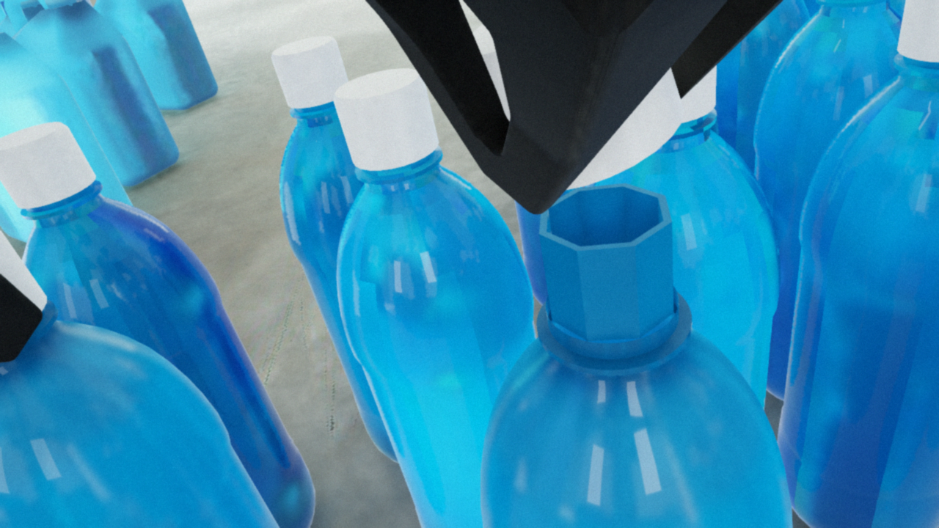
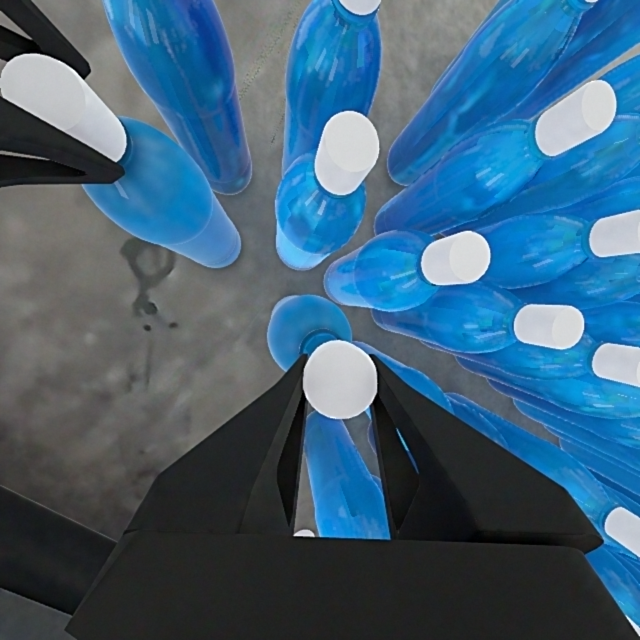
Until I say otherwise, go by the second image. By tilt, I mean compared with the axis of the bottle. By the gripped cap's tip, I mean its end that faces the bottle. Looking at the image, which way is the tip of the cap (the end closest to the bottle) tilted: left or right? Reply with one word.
right
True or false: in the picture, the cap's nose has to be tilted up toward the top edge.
True
